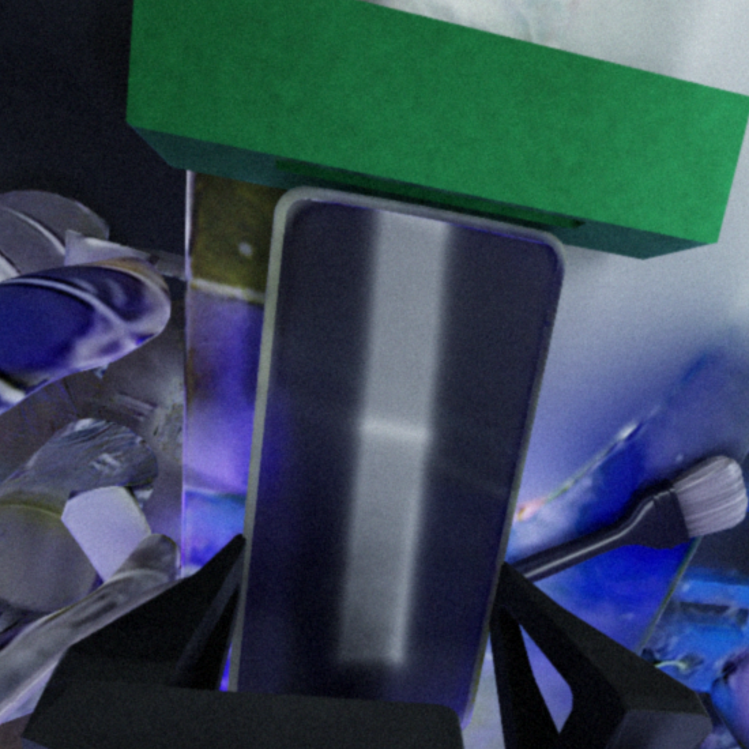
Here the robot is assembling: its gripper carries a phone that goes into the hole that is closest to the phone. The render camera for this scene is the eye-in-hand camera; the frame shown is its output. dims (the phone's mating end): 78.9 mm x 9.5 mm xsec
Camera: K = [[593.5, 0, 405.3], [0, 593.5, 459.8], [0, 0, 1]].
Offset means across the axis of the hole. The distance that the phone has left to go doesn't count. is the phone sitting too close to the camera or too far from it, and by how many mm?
too far from the camera, 6.3 mm

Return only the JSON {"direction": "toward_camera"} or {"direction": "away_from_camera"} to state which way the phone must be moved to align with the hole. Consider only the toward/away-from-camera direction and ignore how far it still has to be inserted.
{"direction": "toward_camera"}

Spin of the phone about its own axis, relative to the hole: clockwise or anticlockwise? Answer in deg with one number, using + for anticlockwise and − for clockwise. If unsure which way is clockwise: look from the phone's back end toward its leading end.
-1

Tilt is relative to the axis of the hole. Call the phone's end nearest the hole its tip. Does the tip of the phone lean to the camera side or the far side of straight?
It leans to the camera side, by 3°.

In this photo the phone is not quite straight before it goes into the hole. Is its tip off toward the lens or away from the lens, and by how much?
Toward the lens, 3°
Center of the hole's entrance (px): [433, 196]
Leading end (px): [429, 209]
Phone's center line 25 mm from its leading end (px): [414, 305]
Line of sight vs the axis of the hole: 77 degrees
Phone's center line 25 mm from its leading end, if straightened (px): [414, 305]
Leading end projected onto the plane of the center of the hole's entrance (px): [430, 201]
